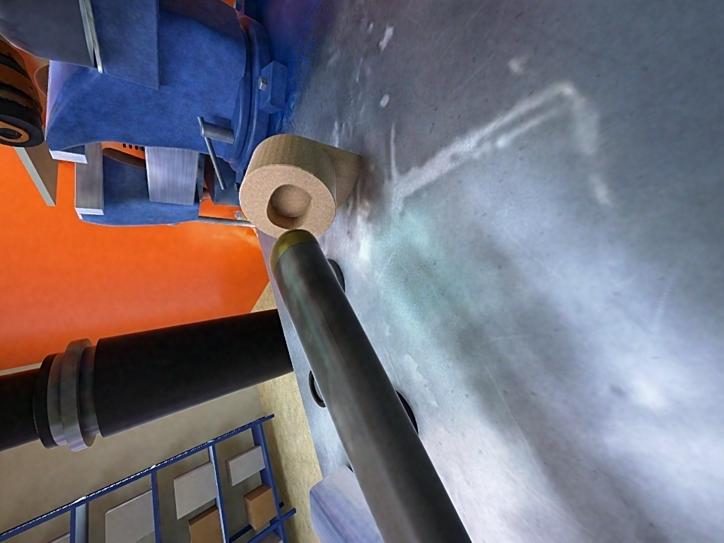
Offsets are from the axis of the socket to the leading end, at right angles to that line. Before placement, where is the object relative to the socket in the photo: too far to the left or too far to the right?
It's too far to the right.
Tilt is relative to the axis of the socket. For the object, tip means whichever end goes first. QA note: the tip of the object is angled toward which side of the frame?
Left
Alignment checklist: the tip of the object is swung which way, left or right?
left
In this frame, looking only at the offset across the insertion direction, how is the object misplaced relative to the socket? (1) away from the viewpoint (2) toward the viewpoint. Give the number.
1
